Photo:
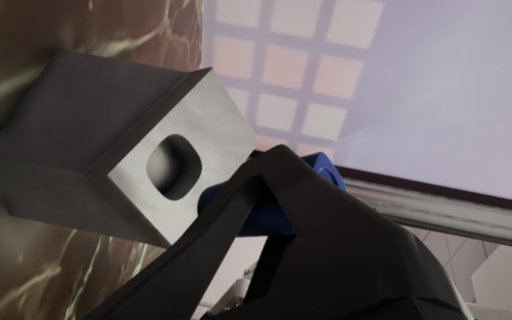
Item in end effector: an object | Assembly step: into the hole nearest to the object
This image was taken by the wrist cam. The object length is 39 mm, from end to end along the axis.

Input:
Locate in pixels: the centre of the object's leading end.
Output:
(216, 212)

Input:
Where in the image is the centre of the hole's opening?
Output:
(175, 167)

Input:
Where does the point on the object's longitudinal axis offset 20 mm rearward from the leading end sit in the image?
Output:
(267, 201)

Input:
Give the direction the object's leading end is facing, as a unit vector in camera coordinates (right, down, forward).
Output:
[-0.76, 0.22, 0.61]

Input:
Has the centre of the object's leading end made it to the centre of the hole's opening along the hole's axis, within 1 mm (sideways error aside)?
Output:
No

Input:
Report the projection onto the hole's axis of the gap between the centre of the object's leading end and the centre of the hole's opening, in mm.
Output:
29 mm

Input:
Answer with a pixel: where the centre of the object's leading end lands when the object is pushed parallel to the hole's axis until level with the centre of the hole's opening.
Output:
(162, 204)

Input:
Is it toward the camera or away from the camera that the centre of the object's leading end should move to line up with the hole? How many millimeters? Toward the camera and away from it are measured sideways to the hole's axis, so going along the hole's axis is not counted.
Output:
Away, 4 mm

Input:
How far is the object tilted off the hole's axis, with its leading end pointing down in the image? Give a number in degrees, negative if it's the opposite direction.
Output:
14

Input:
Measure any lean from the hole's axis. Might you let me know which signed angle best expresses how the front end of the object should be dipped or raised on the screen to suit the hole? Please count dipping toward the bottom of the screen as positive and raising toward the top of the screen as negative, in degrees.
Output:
-14°

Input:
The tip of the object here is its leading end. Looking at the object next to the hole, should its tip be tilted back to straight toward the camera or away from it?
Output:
Its tip should be tilted back away from the camera.

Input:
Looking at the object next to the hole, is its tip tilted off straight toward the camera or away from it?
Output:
Its tip is tilted off toward the camera.

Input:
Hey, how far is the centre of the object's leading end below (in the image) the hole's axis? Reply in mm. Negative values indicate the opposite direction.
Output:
13

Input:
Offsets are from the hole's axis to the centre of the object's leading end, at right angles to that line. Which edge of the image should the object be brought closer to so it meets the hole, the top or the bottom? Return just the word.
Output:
top
